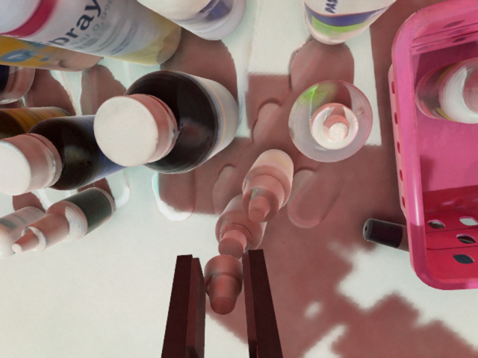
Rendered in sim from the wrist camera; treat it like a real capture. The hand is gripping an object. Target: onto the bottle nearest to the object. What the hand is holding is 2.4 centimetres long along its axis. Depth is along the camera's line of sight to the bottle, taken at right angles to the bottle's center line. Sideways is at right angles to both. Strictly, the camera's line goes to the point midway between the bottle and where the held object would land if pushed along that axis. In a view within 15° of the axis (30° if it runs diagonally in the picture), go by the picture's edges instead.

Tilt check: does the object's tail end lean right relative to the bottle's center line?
Yes

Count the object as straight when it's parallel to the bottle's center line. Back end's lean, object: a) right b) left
a
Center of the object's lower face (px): (223, 271)
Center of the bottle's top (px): (230, 249)
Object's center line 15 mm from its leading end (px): (223, 291)
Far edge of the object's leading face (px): (217, 286)
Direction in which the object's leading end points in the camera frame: [-0.03, -0.31, 0.95]
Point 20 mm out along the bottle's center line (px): (221, 270)
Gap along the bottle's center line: 16 mm
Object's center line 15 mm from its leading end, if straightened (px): (215, 289)
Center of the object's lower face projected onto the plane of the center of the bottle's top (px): (231, 254)
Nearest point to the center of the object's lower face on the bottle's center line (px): (223, 265)
